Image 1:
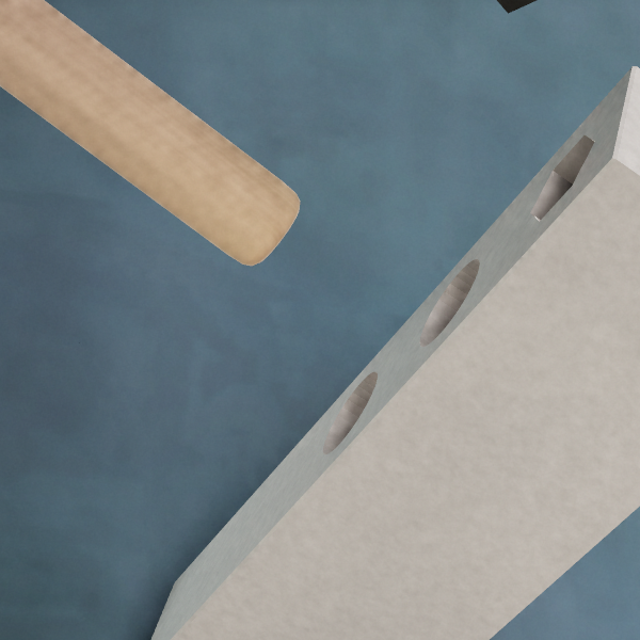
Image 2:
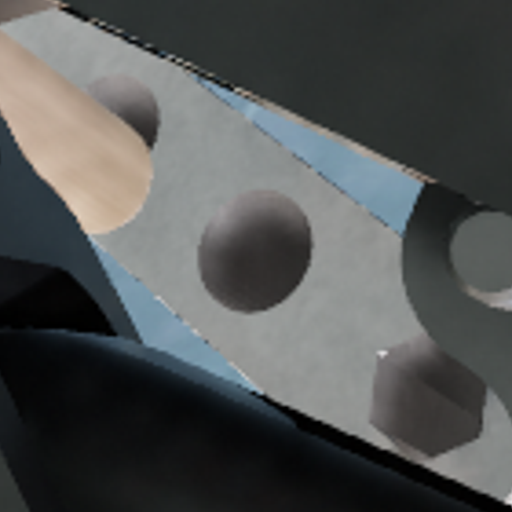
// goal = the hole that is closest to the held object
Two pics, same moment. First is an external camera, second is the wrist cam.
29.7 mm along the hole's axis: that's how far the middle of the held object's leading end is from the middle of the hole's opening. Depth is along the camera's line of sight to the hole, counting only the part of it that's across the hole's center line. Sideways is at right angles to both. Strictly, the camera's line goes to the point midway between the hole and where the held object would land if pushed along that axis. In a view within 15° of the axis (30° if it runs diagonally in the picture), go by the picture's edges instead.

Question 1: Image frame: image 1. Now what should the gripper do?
Tilt the held object's tail end 4 degrees toward the bottom of the picture, pivoting on its leading end. Move the held object 0.0061 m toward the top of the picture. Then slide it straight in.
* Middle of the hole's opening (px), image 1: (449, 302)
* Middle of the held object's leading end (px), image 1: (278, 235)
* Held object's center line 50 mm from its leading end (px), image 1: (22, 43)
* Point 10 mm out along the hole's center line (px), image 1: (399, 270)
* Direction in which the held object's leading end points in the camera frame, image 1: [0.78, 0.57, 0.25]
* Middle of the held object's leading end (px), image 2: (107, 182)
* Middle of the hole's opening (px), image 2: (254, 250)
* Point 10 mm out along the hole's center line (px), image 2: (220, 227)
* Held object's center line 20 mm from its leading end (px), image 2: (32, 131)
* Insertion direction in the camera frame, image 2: [0.53, 0.45, 0.71]
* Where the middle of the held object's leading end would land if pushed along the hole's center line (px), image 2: (214, 251)
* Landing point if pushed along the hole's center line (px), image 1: (429, 333)
